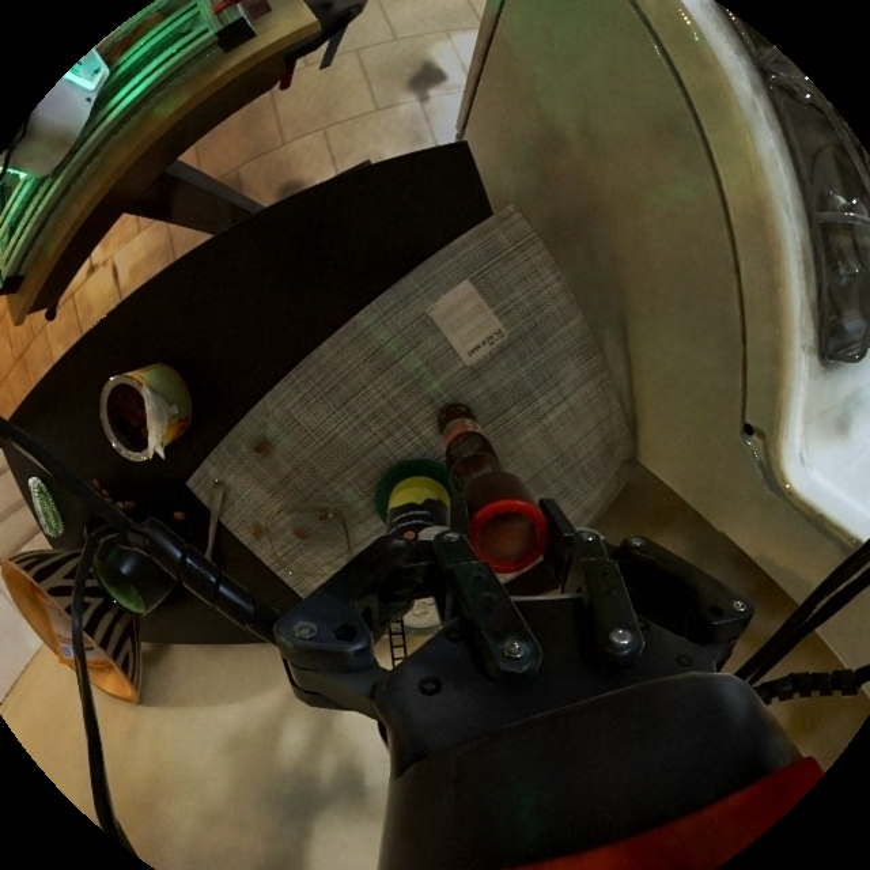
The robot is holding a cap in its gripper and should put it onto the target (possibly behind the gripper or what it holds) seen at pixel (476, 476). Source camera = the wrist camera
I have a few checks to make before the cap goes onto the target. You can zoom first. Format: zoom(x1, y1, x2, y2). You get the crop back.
zoom(390, 390, 550, 550)
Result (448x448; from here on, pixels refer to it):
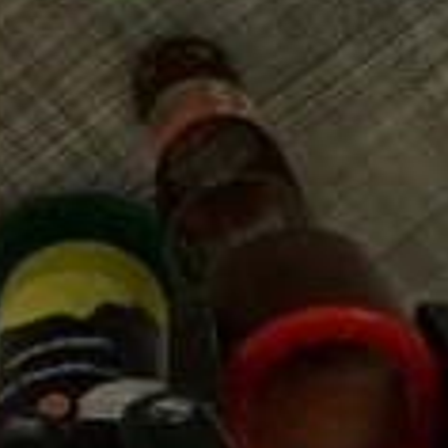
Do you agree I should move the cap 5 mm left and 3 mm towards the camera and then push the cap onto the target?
Not yet. Swing the cap's tail end 8 degrees away from the camera, pivoting on its leading end. Then make that move, and push it straight on.
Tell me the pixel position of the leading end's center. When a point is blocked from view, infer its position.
[294, 322]
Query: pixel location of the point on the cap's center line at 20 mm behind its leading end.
[308, 372]
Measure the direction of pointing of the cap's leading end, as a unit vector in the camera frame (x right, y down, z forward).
[0.04, -0.24, 0.97]
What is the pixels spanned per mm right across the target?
4.7
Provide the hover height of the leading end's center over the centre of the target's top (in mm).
32
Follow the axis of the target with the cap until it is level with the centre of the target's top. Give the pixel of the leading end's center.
[266, 244]
